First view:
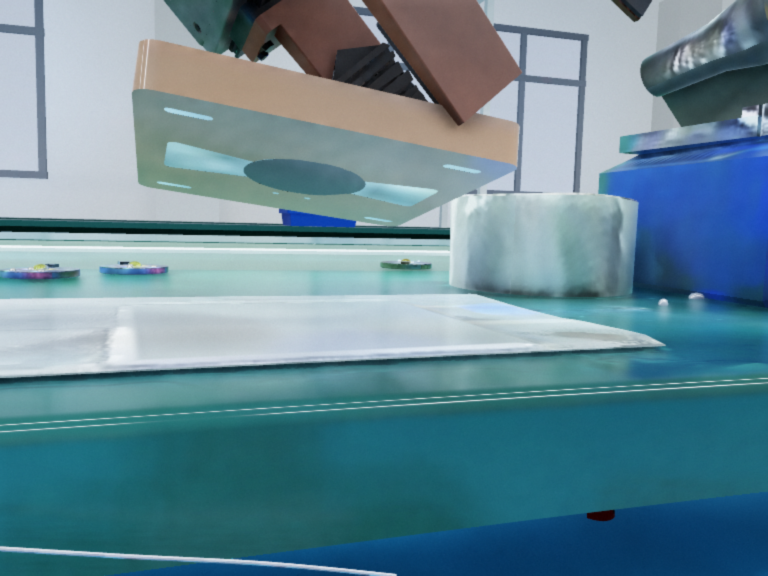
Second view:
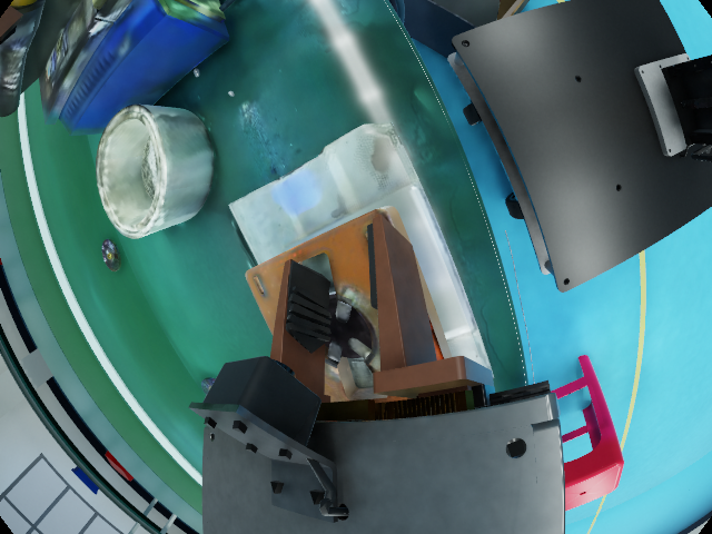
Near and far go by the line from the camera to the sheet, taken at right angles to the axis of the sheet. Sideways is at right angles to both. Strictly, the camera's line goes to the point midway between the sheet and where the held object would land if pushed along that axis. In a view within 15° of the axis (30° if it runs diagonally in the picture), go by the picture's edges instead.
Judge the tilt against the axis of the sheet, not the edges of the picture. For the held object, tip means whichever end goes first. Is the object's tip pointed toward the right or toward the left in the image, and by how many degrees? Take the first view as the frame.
Toward the left, 5°
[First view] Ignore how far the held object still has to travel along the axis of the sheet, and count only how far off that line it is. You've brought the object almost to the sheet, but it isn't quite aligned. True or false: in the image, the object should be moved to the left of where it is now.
True
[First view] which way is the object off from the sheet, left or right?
right
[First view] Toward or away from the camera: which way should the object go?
Away from the camera
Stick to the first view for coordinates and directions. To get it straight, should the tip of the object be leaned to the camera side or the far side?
Lean it 12° to the far side.
